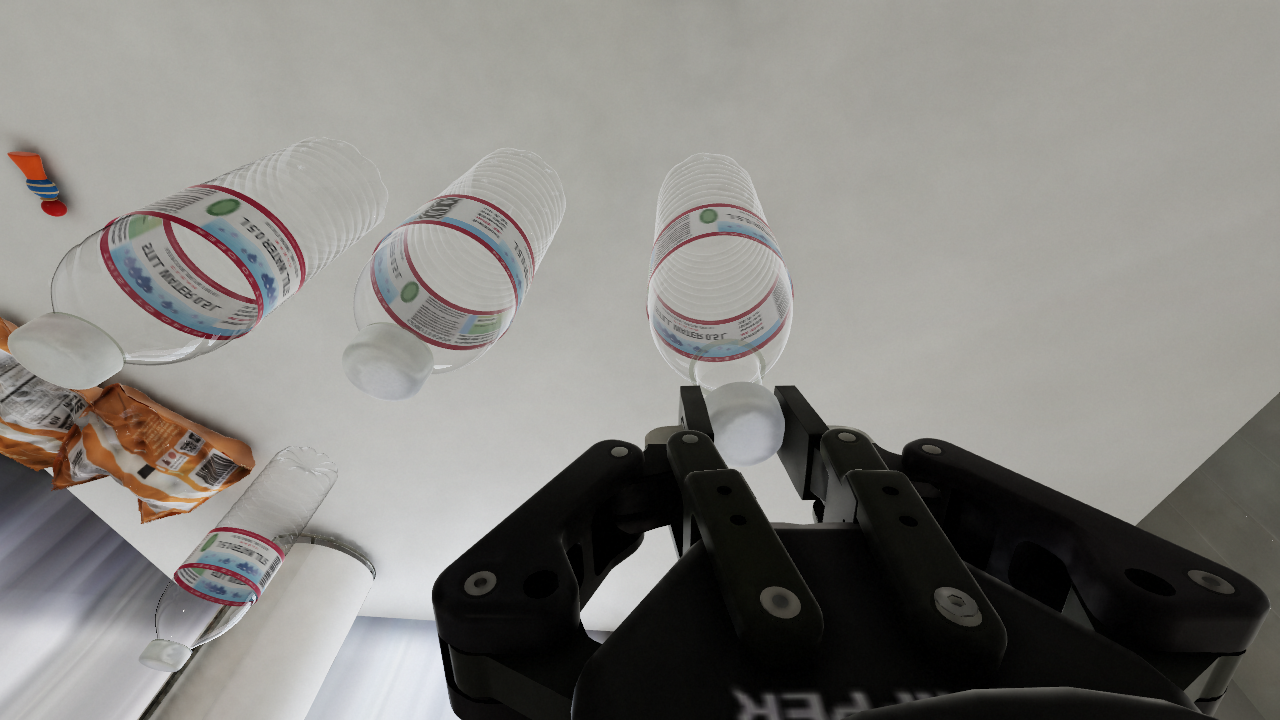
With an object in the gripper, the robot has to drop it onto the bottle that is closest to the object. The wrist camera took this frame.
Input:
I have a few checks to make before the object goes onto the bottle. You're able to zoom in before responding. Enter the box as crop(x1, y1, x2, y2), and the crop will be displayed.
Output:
crop(640, 320, 800, 480)
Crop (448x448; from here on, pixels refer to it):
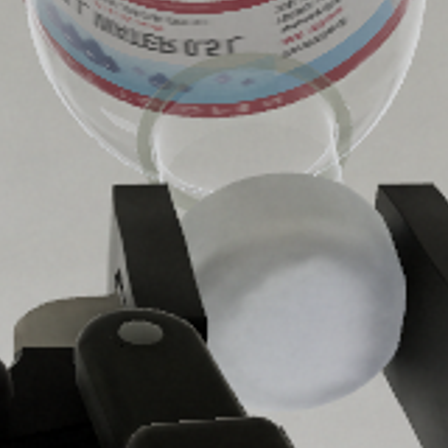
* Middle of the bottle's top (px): [251, 193]
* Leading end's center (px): [274, 267]
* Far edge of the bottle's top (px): [260, 258]
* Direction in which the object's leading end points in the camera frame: [0.01, -0.50, 0.86]
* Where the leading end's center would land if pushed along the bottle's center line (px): [268, 226]
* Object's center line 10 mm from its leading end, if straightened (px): [283, 327]
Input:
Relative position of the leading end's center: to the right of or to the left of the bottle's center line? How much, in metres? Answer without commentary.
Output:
Right, 0.002 m
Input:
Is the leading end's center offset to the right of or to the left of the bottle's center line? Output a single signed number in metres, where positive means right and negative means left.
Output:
0.002
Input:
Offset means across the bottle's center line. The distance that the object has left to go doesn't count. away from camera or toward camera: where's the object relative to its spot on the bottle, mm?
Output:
away from camera, 6 mm
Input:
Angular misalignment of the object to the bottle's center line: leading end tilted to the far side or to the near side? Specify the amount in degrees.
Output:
Far side, 7°
